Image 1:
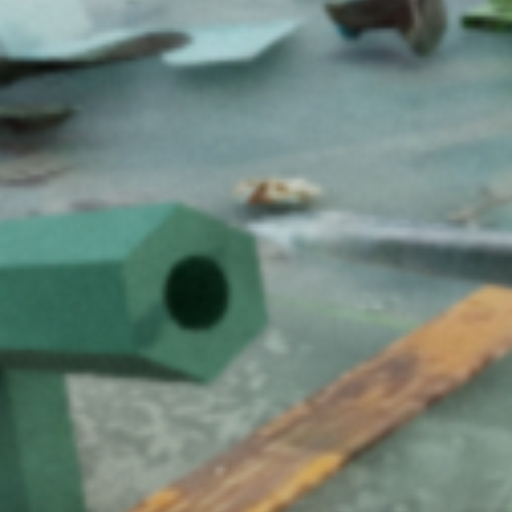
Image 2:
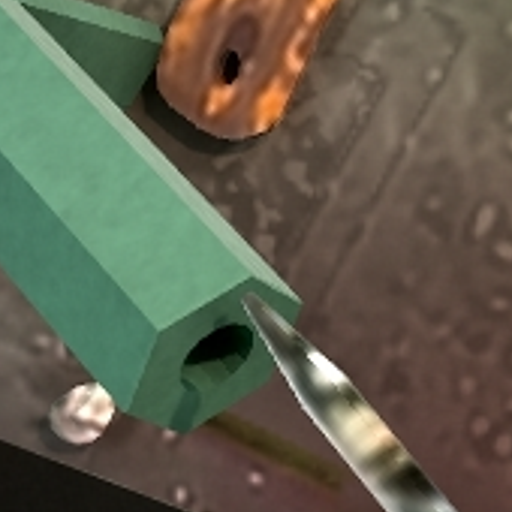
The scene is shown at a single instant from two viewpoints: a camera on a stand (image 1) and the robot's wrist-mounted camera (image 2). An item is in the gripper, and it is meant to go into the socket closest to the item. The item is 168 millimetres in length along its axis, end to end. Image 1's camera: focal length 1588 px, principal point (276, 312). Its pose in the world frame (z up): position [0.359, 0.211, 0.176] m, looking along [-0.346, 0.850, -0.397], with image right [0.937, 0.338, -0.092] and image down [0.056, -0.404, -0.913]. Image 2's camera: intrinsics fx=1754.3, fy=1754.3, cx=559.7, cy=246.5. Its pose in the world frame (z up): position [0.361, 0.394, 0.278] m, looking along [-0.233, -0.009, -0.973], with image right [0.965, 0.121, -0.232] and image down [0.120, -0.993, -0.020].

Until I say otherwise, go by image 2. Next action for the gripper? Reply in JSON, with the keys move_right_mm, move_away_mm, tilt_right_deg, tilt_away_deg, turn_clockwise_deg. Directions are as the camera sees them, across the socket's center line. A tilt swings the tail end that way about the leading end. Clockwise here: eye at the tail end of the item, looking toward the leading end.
{"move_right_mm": -6.6, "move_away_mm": 8.7, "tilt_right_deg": 3, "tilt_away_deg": -7, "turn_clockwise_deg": 0}
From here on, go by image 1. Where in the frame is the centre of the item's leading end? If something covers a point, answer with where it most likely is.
(254, 225)
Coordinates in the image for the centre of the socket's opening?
(197, 293)
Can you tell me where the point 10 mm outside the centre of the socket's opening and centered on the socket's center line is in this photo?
(240, 293)
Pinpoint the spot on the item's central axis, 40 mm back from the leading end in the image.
(444, 251)
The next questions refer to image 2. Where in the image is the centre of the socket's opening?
(216, 357)
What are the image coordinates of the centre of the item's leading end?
(247, 296)
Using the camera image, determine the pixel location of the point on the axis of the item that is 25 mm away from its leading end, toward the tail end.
(390, 473)
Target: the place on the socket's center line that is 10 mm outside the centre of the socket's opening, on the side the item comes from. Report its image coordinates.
(270, 417)
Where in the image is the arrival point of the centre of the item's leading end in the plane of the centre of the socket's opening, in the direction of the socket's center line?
(234, 283)
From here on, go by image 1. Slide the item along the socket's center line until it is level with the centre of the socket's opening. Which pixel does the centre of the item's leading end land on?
(243, 225)
